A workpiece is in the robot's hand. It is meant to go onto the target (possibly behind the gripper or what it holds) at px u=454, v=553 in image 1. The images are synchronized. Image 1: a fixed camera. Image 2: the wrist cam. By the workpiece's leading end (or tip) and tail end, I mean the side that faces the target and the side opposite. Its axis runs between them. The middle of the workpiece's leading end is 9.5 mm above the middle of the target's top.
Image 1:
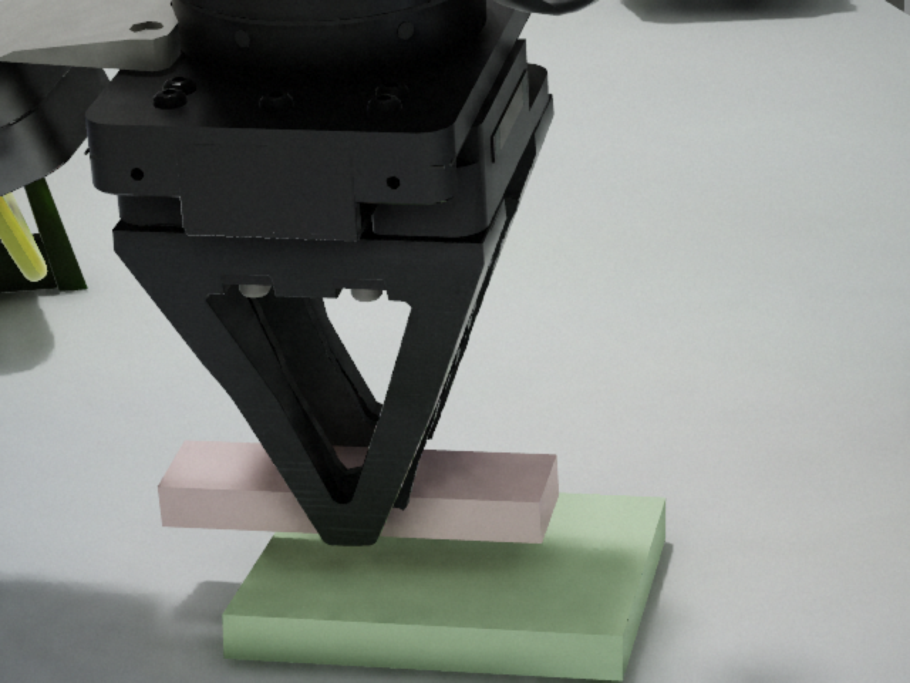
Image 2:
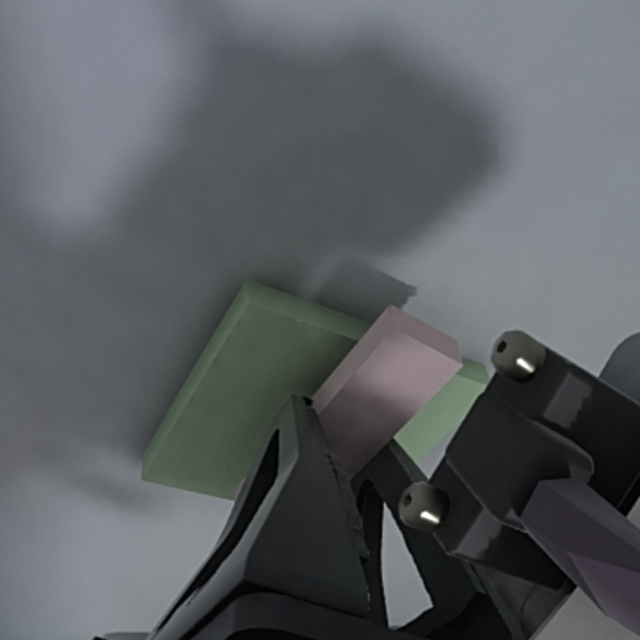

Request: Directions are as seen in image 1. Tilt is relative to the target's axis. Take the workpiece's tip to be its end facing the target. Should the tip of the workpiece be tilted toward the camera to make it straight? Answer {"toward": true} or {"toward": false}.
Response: {"toward": true}
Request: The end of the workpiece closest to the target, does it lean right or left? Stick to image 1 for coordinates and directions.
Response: It leans right.
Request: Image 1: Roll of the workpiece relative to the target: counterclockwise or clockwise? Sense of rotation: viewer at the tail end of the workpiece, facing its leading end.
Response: Clockwise
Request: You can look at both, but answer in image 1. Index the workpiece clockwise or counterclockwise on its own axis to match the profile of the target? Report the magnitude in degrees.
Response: Counterclockwise, 2°
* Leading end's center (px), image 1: (360, 510)
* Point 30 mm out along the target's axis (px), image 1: (452, 408)
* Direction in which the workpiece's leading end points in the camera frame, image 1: [0.06, 0.90, 0.43]
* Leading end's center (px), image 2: (335, 422)
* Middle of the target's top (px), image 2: (311, 437)
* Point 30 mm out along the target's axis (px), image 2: (324, 527)
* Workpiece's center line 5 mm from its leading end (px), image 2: (335, 436)
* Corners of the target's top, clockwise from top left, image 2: (247, 302), (495, 387), (353, 525), (139, 480)
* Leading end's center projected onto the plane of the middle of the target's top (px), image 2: (330, 395)
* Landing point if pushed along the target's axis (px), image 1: (361, 555)
